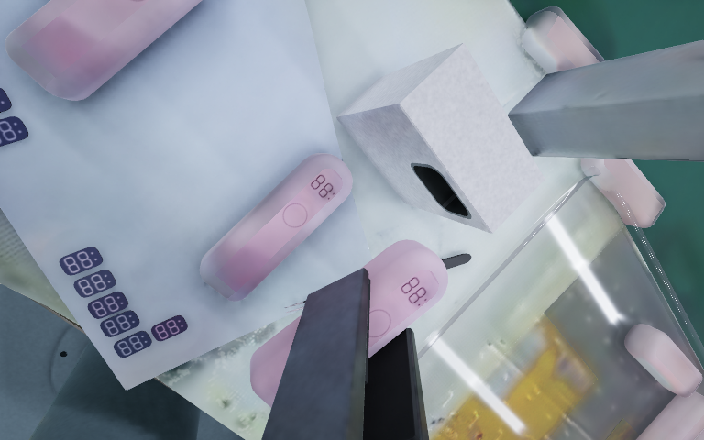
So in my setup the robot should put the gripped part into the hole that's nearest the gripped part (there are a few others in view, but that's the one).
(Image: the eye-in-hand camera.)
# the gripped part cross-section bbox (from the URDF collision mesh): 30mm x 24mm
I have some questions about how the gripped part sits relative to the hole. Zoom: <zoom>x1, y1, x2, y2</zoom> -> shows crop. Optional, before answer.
<zoom>200, 20, 620, 440</zoom>
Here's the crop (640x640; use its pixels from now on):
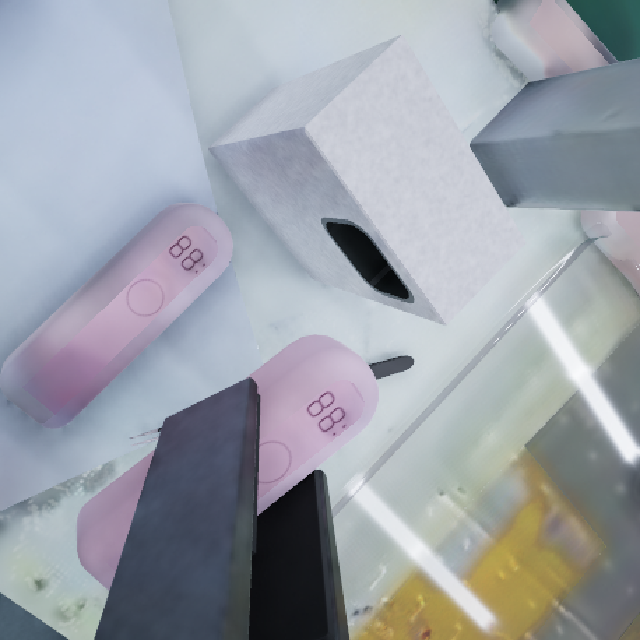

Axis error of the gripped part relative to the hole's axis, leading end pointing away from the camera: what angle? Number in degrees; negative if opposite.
0

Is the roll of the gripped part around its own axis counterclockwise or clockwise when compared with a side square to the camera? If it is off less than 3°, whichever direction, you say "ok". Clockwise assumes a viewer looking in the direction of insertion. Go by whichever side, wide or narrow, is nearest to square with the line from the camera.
clockwise

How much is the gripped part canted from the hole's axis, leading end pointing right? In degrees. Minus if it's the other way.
7

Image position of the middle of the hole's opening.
(366, 260)

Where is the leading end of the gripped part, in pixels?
(359, 359)

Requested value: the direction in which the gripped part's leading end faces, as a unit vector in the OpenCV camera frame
[0.79, -0.61, 0.07]

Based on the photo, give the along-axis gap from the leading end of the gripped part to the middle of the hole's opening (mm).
24 mm

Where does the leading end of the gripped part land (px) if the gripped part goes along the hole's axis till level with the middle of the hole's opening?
(412, 305)

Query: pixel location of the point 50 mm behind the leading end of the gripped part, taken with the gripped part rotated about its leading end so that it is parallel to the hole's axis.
(240, 480)
